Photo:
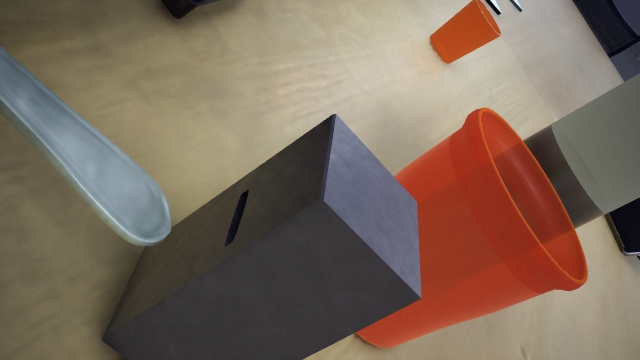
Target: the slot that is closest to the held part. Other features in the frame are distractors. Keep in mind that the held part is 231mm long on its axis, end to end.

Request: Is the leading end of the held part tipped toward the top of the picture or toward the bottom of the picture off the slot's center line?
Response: Down

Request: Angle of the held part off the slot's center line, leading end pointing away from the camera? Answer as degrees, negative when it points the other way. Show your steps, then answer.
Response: If it were straight, the held part would be seen about 74° from end-on
It's seen about 72° from end-on
Its back end leans 74 - 72 = 2° nearer to the camera, so its leading end points further from the camera
So: 2

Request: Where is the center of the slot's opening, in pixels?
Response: [237, 216]

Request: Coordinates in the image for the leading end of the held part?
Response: [166, 234]

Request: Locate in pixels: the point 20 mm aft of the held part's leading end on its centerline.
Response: [104, 175]

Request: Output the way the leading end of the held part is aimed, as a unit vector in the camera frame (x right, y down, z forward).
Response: [0.60, 0.69, 0.40]

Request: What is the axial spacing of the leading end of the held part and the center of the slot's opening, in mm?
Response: 10.7 mm

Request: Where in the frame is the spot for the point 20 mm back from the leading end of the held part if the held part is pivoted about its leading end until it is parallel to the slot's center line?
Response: [100, 177]

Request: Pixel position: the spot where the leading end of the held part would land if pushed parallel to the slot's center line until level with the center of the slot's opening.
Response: [199, 262]
